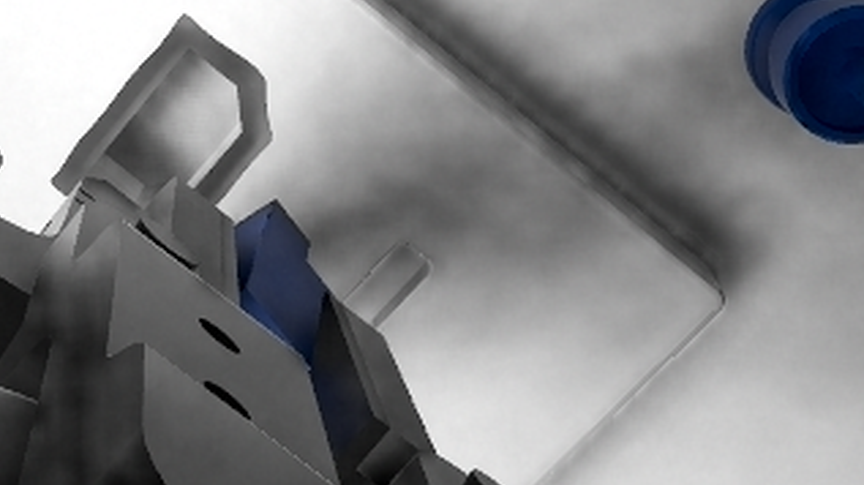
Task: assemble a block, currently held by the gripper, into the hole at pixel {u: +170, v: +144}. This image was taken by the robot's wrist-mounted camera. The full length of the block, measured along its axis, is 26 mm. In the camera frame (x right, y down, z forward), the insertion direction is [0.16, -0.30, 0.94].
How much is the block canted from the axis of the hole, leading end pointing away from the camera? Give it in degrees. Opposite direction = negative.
-7

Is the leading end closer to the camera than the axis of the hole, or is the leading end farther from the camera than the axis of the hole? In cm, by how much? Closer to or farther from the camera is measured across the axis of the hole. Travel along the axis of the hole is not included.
farther, 0.83 cm

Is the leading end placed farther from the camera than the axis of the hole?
yes

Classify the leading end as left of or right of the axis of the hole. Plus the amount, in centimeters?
right, 1.09 cm

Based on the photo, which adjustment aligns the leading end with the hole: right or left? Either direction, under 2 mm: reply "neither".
left

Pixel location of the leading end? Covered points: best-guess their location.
(235, 268)

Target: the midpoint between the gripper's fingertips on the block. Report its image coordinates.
(207, 356)

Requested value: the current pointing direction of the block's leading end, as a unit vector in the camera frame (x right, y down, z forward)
[0.20, -0.40, 0.89]

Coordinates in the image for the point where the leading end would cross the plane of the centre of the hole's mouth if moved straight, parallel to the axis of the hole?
(240, 250)
